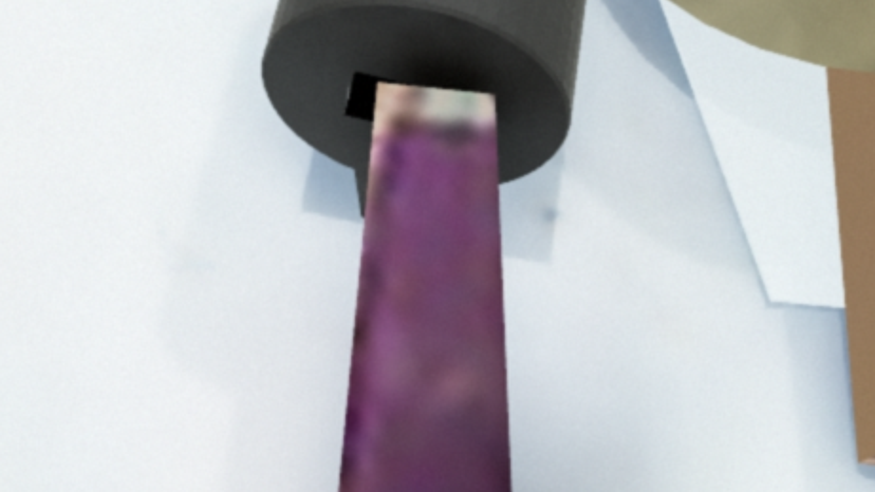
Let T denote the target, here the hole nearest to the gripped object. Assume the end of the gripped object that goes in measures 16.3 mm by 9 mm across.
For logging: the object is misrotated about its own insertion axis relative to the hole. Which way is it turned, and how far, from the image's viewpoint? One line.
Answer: counterclockwise 7 degrees
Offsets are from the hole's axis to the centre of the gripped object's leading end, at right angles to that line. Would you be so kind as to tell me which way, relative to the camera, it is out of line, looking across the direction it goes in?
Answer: Toward the camera
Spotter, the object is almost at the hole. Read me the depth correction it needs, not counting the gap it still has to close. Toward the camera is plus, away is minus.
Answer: -5 mm
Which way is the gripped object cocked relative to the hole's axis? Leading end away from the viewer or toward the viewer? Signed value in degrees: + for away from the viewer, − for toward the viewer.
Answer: 2
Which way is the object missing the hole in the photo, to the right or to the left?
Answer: It's missing it to the right.
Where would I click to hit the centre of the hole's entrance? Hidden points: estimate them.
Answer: (415, 109)
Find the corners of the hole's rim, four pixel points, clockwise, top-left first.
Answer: (350, 70), (489, 103), (473, 145), (344, 115)
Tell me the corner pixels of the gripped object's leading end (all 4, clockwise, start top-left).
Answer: (377, 82), (495, 88), (488, 132), (377, 126)
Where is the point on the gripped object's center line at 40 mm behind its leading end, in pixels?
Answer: (425, 426)
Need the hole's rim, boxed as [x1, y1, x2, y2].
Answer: [344, 70, 489, 145]
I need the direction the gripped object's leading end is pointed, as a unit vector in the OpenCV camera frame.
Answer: [0.01, -0.91, 0.41]
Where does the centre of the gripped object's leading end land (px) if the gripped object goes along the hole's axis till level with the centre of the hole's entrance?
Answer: (437, 92)
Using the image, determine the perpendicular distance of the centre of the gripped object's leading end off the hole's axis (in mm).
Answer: 5 mm
